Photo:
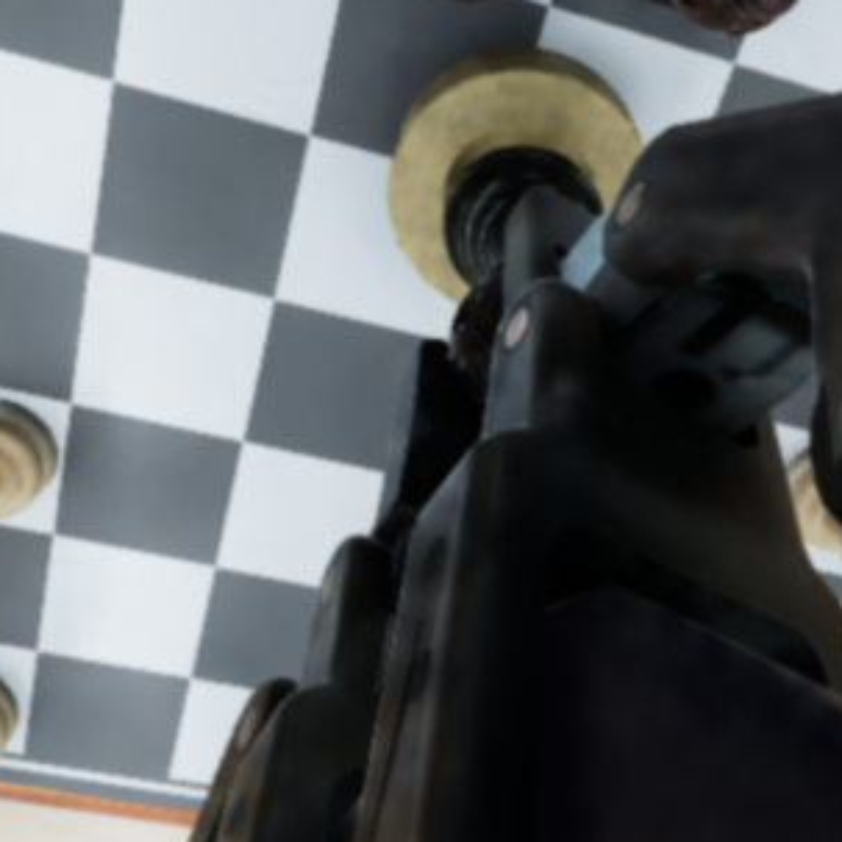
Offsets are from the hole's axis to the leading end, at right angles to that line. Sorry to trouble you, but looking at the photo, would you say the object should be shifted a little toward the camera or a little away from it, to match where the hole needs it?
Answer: away
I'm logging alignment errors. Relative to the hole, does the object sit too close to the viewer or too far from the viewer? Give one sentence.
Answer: It sits too close to the viewer.
